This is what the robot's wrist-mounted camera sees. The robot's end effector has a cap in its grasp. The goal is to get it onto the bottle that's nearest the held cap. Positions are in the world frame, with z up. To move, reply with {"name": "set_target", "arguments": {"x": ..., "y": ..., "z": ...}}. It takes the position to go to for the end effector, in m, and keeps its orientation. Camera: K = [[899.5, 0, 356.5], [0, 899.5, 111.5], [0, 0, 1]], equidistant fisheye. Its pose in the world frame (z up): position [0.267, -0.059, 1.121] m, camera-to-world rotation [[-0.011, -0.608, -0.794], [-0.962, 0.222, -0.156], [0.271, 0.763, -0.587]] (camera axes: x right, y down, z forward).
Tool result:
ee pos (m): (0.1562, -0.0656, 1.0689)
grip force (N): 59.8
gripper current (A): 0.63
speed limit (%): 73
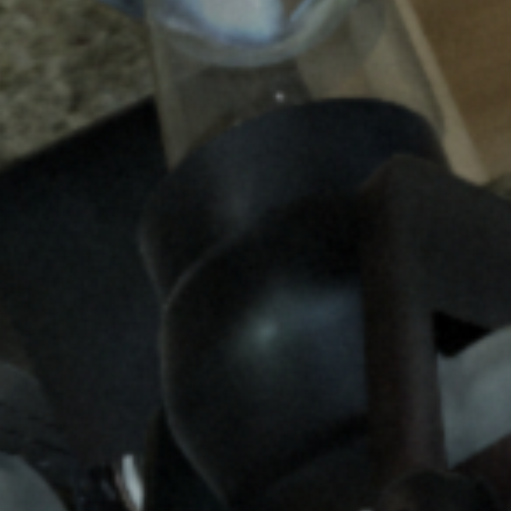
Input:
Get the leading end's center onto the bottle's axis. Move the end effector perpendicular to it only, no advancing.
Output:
{"name": "set_target", "arguments": {"x": 0.1533, "y": -0.0701, "z": 1.0689}}

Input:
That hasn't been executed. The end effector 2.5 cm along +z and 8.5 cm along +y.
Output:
{"name": "set_target", "arguments": {"x": 0.1562, "y": 0.0194, "z": 1.0939}}
